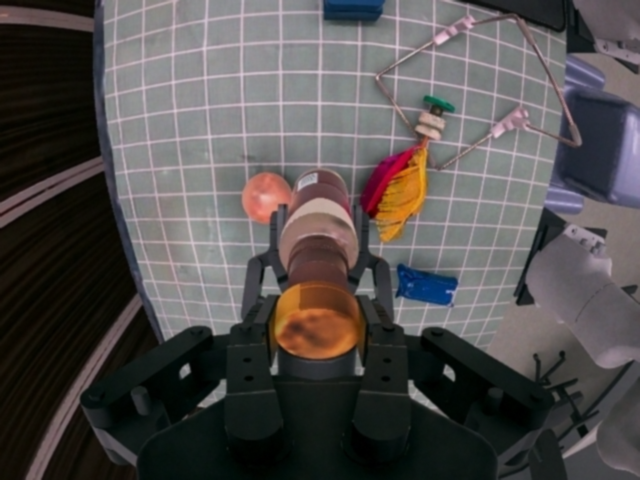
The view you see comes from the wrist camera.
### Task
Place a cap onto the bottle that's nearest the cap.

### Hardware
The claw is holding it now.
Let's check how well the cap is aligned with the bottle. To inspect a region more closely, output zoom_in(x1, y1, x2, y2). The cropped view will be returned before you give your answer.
zoom_in(230, 220, 380, 370)
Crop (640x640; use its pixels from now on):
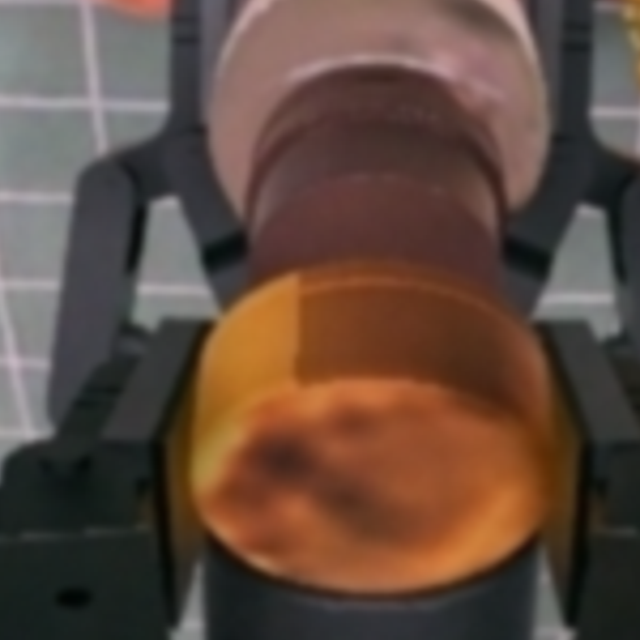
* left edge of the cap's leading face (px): [200, 383]
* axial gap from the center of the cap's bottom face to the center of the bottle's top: 27.7 mm
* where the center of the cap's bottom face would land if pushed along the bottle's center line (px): [374, 248]
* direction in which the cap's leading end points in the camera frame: [-0.01, -0.56, 0.83]
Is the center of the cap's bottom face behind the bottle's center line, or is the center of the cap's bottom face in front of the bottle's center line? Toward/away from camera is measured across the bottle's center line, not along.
in front
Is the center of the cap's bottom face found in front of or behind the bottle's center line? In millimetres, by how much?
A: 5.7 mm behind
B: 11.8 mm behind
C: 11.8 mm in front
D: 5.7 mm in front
D
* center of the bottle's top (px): [374, 283]
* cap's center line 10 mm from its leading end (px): [373, 454]
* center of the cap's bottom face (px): [373, 386]
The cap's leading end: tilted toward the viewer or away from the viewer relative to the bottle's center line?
toward
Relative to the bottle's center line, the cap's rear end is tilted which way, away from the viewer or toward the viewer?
away
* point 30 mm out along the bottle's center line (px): [372, 436]
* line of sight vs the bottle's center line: 36.5 deg
